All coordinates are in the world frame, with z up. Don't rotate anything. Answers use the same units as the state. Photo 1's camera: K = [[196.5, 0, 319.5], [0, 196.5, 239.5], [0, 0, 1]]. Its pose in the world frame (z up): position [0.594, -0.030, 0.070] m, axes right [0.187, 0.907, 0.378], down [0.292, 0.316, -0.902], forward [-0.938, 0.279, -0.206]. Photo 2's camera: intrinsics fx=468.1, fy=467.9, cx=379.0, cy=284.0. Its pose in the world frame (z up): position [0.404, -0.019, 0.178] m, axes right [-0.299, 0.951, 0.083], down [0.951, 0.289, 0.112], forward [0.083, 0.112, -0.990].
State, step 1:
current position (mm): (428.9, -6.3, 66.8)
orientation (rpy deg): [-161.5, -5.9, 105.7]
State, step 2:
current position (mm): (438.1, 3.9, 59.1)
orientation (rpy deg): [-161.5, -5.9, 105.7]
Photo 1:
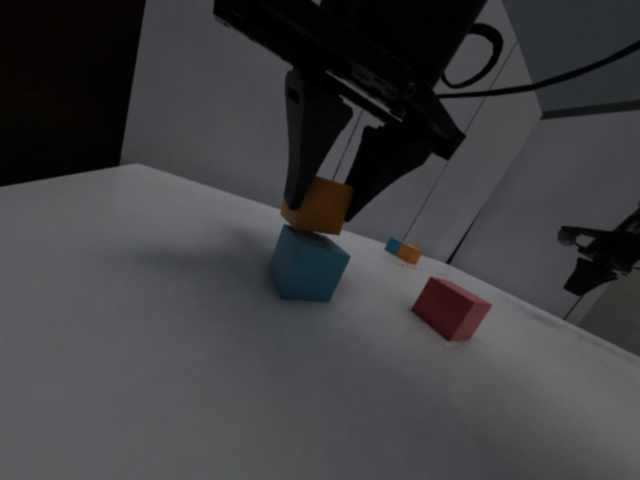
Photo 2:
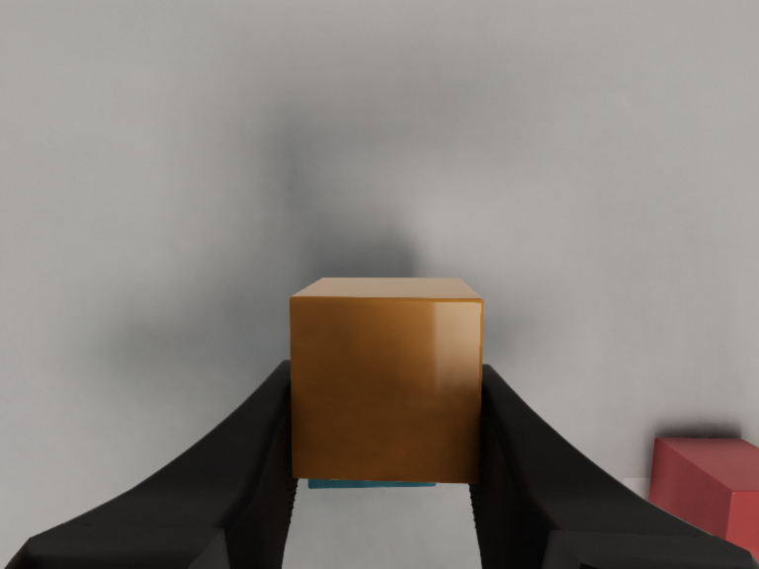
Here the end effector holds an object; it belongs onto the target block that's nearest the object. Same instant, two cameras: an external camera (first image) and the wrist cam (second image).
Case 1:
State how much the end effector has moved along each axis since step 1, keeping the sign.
(9.2, 10.2, -7.7)
